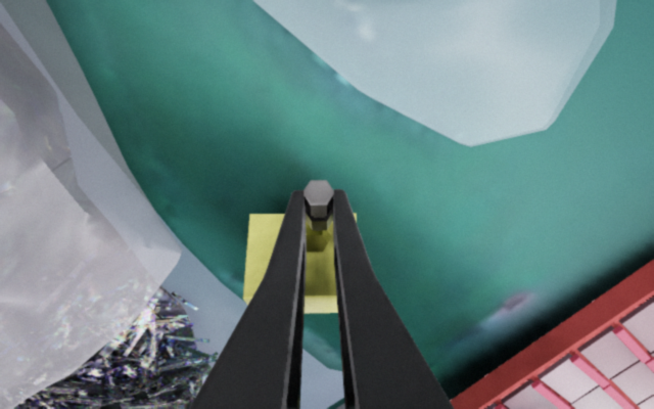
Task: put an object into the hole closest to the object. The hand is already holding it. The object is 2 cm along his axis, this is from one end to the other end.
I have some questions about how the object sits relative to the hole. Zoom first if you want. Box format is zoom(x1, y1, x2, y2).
zoom(260, 160, 370, 270)
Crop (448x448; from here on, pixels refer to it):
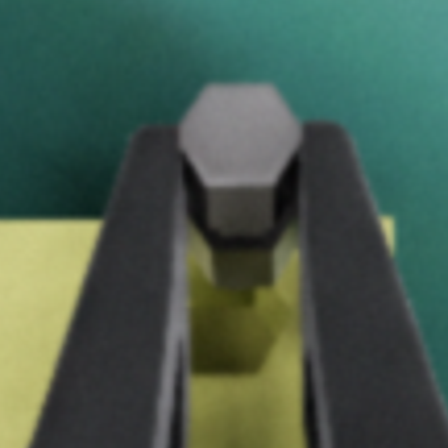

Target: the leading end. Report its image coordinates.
(243, 244)

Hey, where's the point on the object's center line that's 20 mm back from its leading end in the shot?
(239, 129)

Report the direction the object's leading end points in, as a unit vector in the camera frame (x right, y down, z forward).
[0.00, 0.46, 0.89]

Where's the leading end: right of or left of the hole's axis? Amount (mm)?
Right, 2 mm

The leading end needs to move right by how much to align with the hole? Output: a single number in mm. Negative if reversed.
-2

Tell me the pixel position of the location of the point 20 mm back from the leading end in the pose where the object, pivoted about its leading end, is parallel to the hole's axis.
(242, 131)

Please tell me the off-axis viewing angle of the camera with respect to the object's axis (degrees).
25°

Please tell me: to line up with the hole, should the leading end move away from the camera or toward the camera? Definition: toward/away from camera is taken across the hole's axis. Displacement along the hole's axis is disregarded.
Toward

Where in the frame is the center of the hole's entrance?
(220, 314)

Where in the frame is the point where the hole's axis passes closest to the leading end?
(218, 263)

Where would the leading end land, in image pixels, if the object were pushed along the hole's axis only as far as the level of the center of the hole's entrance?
(243, 296)
